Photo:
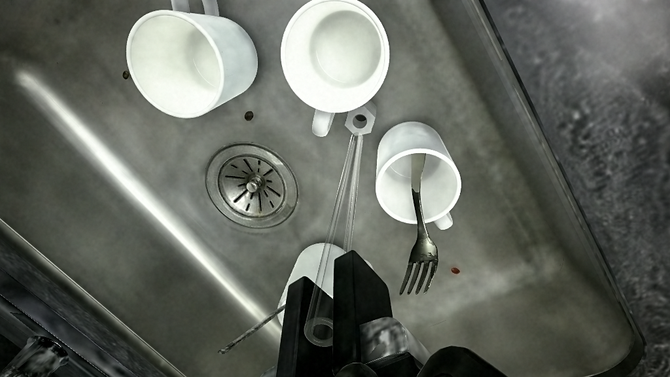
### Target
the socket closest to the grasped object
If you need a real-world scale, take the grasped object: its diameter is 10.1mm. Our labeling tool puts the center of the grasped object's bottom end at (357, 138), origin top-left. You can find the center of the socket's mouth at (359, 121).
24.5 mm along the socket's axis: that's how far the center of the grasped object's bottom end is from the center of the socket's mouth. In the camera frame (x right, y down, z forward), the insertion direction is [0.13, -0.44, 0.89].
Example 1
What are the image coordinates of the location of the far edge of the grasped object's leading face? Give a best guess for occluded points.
(355, 143)

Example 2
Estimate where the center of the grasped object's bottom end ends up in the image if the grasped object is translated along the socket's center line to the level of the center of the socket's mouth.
(358, 130)

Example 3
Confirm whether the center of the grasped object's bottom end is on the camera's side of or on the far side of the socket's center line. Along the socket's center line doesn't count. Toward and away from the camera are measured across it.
Far side

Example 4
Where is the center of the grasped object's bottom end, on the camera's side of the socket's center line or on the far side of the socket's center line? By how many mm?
Far side, 7.8 mm

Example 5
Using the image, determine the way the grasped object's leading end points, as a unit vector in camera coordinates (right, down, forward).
[0.11, -0.39, 0.92]

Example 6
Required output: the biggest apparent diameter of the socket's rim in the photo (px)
14 px

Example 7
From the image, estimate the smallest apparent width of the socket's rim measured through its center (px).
14 px

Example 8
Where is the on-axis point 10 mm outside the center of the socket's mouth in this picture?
(359, 124)

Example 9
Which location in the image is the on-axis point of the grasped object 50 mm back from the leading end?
(353, 156)

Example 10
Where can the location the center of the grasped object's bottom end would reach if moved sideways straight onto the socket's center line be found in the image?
(357, 129)

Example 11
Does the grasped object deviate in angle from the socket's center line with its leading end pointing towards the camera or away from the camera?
Away
